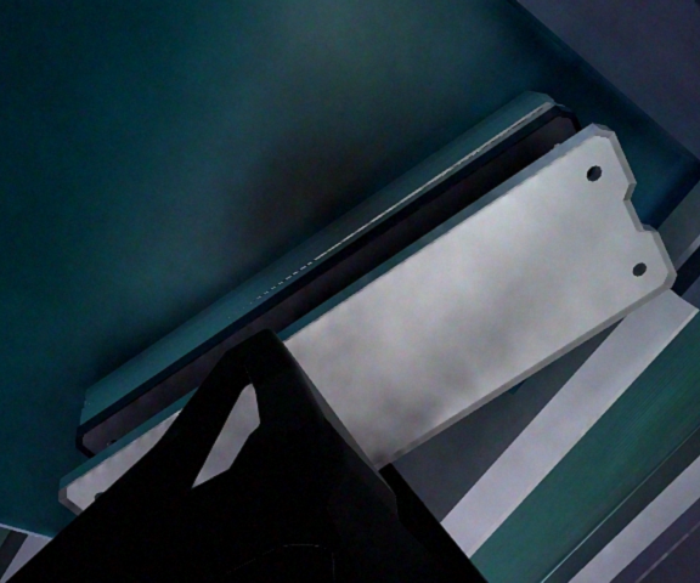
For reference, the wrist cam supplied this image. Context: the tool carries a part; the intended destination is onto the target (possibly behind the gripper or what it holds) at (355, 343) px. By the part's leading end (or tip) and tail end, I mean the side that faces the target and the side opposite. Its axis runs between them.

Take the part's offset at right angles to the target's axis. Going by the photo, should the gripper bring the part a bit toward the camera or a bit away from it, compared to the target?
A bit away from the camera, 0.8 mm.
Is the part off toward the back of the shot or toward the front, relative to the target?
Toward the front
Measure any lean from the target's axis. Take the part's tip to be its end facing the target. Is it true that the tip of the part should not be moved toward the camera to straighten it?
No
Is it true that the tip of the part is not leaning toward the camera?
Yes
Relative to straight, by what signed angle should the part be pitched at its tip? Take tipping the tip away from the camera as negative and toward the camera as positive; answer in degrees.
+1.5°
